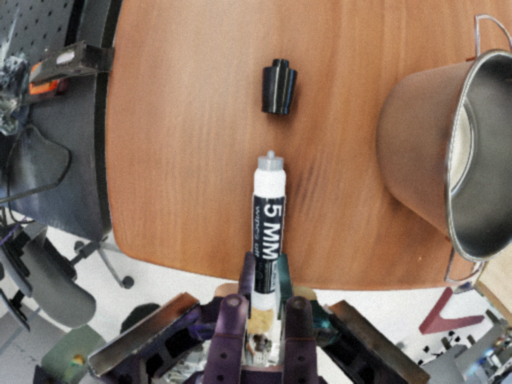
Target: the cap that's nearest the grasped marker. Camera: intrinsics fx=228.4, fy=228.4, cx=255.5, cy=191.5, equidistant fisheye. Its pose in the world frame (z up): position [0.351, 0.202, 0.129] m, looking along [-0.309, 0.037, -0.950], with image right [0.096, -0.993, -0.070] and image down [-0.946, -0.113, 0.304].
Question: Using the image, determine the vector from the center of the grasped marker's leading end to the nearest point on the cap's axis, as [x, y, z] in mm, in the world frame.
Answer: [0.0, -0.3, -3.0]
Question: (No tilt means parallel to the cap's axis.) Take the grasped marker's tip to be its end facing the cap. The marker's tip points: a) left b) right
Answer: a
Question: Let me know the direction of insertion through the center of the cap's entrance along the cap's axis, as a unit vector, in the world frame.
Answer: [1.00, 0.00, 0.01]
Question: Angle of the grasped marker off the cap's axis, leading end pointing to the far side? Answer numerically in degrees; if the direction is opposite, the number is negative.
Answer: 1
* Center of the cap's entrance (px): (275, 113)
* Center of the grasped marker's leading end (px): (271, 150)
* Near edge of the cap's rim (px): (275, 113)
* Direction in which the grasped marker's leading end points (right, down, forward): [0.03, -0.95, -0.30]
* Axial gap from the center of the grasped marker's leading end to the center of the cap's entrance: 19 mm
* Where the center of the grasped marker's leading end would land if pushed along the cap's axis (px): (275, 113)
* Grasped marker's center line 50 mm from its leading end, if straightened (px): (261, 236)
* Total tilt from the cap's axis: 4 deg
